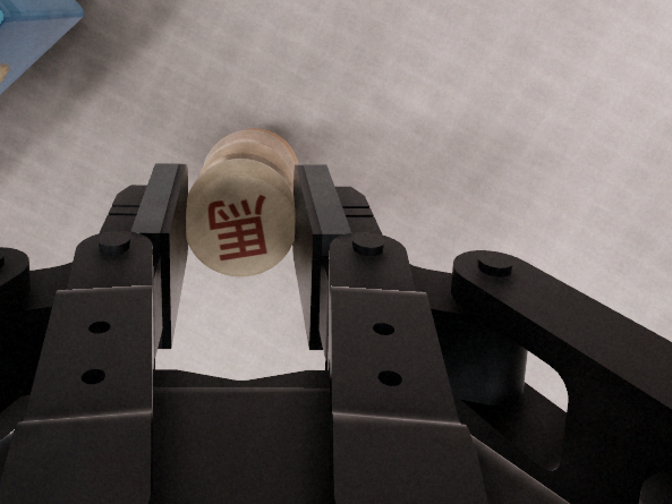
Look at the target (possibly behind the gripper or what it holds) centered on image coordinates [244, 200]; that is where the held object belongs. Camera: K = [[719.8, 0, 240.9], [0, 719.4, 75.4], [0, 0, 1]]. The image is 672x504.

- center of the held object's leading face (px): x=240, y=207
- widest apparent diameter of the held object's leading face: 107 px
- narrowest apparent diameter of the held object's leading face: 99 px
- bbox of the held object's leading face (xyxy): [187, 156, 294, 255]
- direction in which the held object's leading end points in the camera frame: [0.00, -0.24, 0.97]
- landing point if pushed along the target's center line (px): x=245, y=191
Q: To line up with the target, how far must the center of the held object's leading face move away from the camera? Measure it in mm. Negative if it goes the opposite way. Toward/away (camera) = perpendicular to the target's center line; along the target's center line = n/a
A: 2.3
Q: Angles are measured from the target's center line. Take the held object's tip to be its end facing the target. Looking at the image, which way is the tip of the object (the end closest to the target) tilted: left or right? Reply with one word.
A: left
